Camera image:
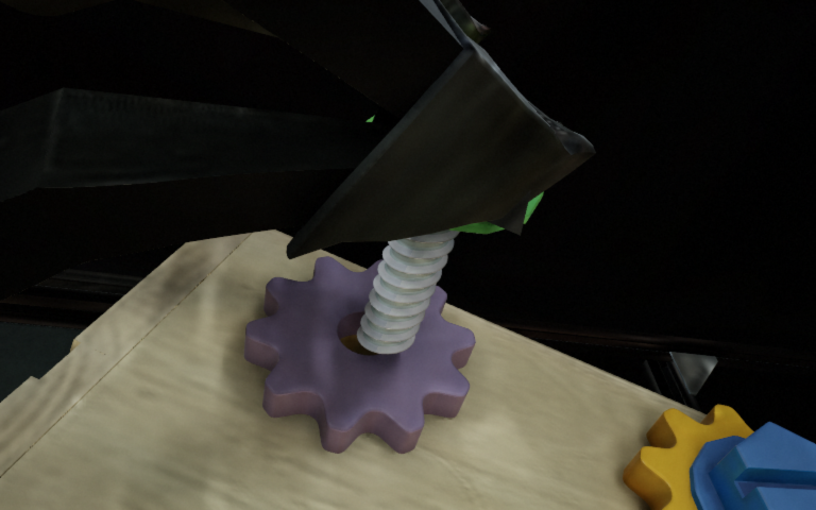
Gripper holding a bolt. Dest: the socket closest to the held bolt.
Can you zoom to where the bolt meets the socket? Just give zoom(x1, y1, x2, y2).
zoom(270, 170, 520, 420)
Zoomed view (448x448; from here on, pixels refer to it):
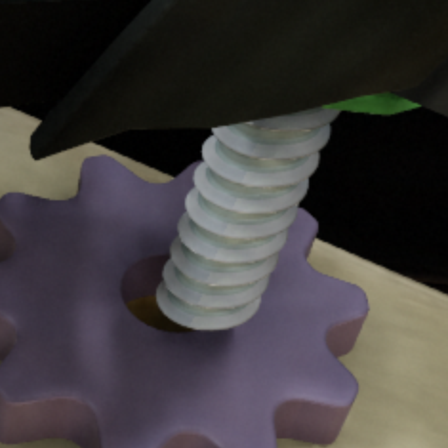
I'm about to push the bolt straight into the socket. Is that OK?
Not yet. Swing the bolt's top 3 degrees left, pivoting on its bottom. Move the bolt 3.7 mm left and 5.4 mm farther from the camera. Then slide it straight in.
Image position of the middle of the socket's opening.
[172, 291]
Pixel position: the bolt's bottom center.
[199, 305]
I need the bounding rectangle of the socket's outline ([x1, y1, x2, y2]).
[121, 253, 222, 332]
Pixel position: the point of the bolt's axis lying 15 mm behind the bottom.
[229, 222]
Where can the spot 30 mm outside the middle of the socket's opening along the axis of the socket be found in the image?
[218, 114]
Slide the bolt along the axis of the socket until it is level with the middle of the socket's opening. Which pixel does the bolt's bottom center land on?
[192, 329]
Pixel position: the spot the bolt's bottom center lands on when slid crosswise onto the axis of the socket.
[178, 267]
